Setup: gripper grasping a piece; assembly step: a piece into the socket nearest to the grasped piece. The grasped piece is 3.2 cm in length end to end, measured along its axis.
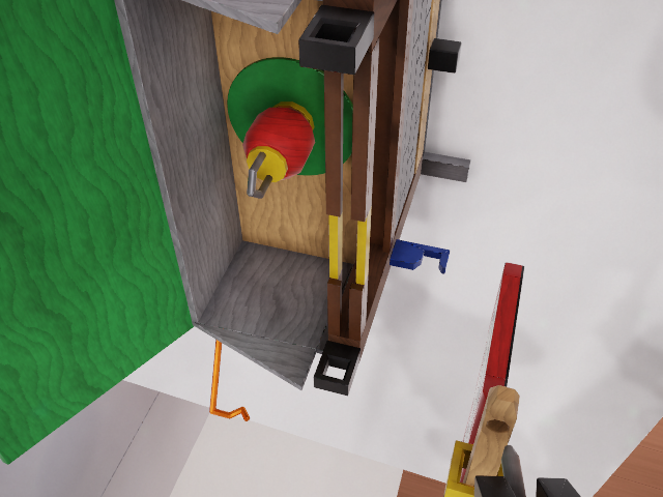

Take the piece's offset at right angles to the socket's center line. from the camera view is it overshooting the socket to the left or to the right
to the right
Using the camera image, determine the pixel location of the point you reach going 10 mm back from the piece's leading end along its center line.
(513, 477)
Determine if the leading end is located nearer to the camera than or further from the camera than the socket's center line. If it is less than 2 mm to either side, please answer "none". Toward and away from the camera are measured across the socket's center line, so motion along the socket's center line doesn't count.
Further
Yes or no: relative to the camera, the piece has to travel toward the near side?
Yes
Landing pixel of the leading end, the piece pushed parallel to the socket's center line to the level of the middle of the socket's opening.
(509, 436)
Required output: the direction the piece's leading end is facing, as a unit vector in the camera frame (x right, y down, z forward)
[0.04, -0.70, 0.71]
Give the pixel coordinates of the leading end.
(508, 446)
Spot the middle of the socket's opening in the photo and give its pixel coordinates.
(497, 426)
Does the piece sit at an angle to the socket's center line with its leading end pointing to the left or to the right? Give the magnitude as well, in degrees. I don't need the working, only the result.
Left, 15°
